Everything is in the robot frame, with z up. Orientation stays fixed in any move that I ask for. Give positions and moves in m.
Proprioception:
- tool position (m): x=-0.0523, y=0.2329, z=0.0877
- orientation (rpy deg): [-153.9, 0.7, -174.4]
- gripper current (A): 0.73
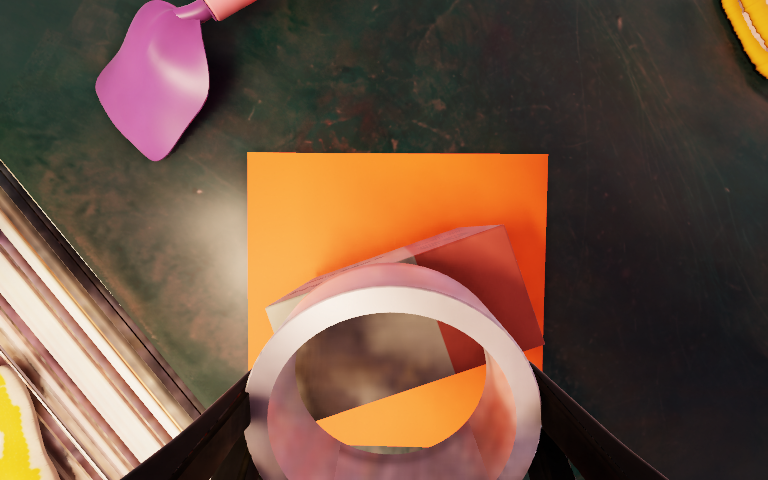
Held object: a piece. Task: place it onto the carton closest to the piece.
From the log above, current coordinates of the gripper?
x=-0.0523, y=0.2329, z=0.0877

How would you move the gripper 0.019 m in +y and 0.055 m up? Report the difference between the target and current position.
x=0.0000, y=0.0190, z=0.0550

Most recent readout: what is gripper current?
0.73 A
